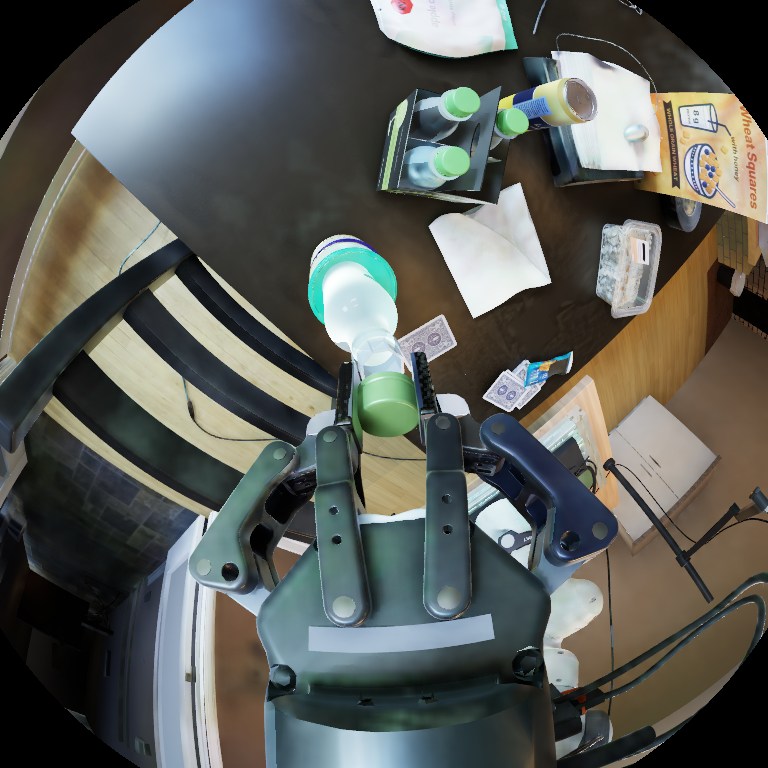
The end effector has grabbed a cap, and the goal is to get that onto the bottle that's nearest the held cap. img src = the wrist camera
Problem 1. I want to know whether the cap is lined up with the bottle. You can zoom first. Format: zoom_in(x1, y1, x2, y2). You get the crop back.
zoom_in(340, 310, 470, 440)
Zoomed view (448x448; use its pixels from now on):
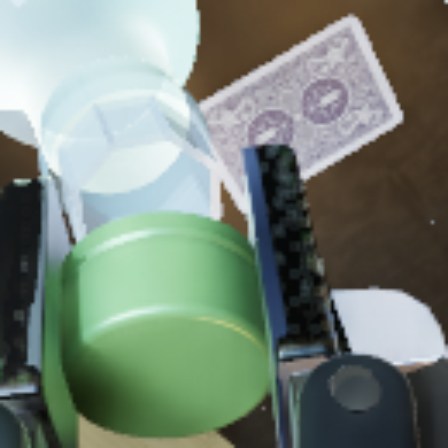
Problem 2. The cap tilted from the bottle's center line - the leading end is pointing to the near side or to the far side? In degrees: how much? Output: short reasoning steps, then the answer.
Leading end at [161, 284]
10 mm back along its center line: [165, 343]
If it were straight, that would be at [179, 328]
The difference has a component of 10.9 px to the far side
At about 6.17 px/mm, that's 10.9 / 6.17 = 1.8 mm
Its rear end leans asin(1.8 / 10) = 10° that way, so its leading end points to the near side
Answer: 10° to the near side
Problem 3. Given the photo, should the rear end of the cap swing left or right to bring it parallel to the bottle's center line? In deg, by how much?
13° right
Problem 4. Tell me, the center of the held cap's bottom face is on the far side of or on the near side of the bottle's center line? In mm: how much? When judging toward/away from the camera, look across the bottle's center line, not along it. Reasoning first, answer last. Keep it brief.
Leading end at [161, 284], bottle at [147, 203]
Gap along the axis ≈ 11.2 mm
Pushed straight on, it lands at [143, 239]
Its miss has a component of 32.6 px to the far side
Scale that way ≈ 6.02 px/mm
Offset = 32.6 / 6.02 = 5.4 mm
Answer: 5.4 mm to the far side
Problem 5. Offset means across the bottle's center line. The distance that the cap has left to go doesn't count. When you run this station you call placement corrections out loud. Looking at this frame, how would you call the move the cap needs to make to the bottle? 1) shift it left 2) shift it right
2
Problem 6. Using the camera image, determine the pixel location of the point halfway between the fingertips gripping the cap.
[153, 216]
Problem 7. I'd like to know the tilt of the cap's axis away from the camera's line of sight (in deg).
49
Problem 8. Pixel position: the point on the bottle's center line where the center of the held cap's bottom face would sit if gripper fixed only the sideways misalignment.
[165, 246]
